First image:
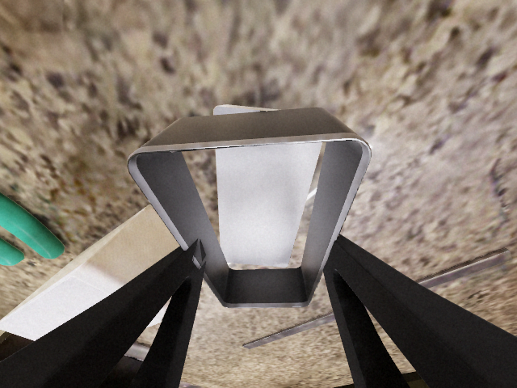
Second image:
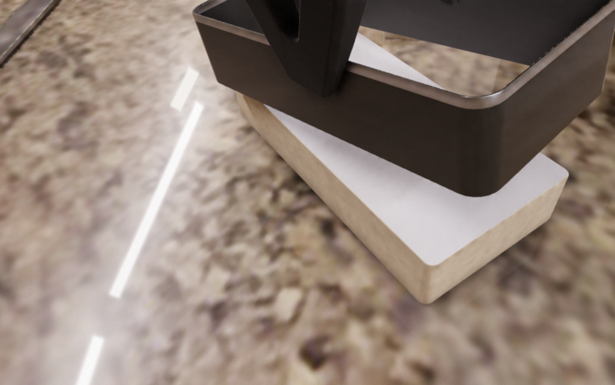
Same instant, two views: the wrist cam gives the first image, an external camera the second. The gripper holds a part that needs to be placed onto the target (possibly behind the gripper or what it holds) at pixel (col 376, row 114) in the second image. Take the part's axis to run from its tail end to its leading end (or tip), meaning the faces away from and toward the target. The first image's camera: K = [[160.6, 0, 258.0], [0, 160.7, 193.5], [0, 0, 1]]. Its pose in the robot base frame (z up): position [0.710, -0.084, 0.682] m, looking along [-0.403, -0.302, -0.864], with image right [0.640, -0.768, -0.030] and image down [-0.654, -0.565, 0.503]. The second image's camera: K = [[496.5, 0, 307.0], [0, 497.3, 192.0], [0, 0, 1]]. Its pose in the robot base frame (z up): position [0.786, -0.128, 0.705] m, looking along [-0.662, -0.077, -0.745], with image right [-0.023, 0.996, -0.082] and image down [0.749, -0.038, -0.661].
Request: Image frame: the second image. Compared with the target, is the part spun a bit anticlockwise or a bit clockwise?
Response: anticlockwise
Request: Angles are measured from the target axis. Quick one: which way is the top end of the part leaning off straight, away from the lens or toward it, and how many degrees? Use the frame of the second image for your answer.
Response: Away from the lens, 6°
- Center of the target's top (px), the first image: (260, 209)
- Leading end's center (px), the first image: (260, 222)
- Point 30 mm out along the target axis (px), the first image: (259, 251)
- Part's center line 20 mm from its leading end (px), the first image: (259, 260)
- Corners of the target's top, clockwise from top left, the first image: (212, 103), (331, 115), (287, 268), (220, 262)
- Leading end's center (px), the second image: (377, 81)
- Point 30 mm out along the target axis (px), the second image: (378, 25)
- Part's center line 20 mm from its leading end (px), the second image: (368, 13)
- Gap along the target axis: 12 mm
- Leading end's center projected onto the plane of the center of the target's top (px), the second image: (376, 115)
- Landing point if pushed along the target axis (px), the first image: (260, 208)
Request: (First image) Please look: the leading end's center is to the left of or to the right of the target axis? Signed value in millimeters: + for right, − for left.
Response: 0
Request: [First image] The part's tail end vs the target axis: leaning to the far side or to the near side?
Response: Far side
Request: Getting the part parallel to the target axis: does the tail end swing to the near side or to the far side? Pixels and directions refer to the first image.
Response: Near side
